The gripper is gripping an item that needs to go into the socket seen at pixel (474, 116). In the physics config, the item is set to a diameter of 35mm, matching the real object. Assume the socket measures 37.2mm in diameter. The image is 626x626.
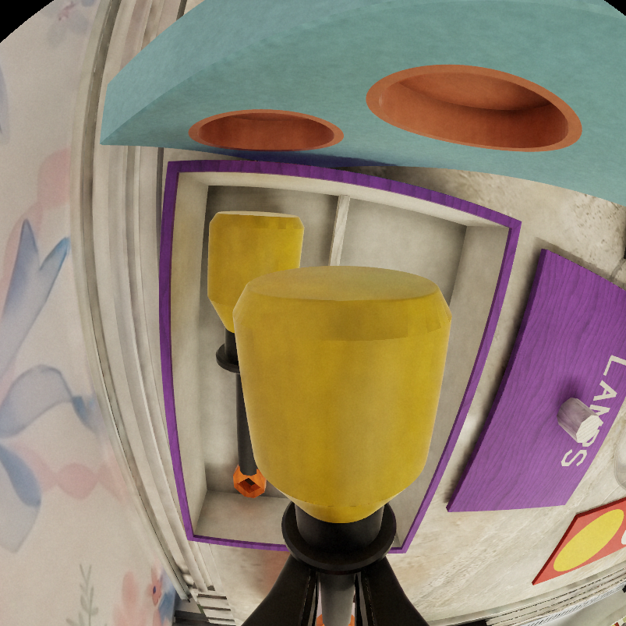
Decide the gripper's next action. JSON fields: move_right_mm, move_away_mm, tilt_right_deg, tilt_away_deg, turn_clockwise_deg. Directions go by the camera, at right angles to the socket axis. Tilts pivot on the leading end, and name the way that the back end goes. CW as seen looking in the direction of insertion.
{"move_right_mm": 20.1, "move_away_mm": 15.9, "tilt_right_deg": -4, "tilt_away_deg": -4, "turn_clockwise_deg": 0}
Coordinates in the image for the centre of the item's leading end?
(342, 278)
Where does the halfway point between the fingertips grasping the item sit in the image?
(338, 542)
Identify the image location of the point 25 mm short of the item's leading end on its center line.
(341, 412)
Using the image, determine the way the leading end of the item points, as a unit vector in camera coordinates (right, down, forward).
[-0.01, -0.86, -0.51]
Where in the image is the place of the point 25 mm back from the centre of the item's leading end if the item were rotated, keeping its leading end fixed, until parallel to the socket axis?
(330, 415)
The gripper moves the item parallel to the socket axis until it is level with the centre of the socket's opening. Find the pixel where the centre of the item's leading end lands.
(359, 69)
